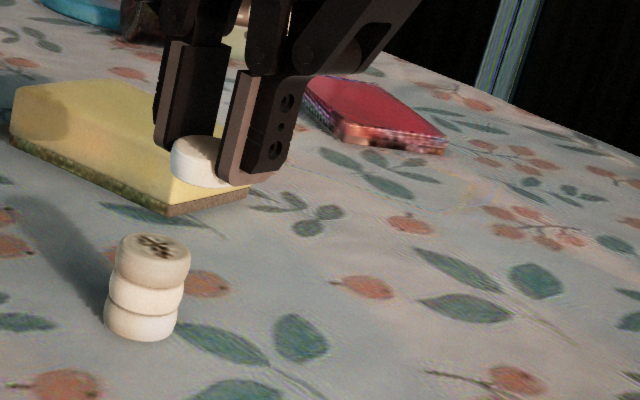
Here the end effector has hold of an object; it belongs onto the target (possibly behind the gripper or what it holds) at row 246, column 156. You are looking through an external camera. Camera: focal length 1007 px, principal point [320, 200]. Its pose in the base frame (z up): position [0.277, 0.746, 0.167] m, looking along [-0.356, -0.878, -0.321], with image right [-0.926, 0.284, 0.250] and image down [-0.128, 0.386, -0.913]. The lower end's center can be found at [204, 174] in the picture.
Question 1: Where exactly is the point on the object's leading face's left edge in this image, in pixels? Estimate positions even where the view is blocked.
[169, 169]

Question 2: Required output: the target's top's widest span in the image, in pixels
72 px

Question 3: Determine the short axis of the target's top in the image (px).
28 px

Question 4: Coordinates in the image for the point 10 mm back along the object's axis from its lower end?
[209, 147]

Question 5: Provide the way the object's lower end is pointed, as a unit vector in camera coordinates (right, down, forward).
[-0.19, 0.90, 0.40]

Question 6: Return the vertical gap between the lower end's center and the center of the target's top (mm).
24.3 mm

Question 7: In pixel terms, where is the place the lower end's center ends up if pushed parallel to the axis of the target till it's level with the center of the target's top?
[189, 239]

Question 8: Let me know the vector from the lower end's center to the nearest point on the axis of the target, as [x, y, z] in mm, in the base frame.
[13.1, 8.6, 0.0]

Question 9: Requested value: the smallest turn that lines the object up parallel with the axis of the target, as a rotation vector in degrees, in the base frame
[3, -4, 0]

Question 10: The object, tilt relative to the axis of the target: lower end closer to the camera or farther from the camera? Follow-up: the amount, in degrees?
farther, 4°

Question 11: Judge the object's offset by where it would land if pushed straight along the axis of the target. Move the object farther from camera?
No

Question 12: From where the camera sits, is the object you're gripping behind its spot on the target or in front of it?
Behind

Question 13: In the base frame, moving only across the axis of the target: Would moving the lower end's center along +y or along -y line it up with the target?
+y

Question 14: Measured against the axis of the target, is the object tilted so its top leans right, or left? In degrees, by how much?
left, 3°

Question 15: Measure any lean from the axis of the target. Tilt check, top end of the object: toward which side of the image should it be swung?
Right
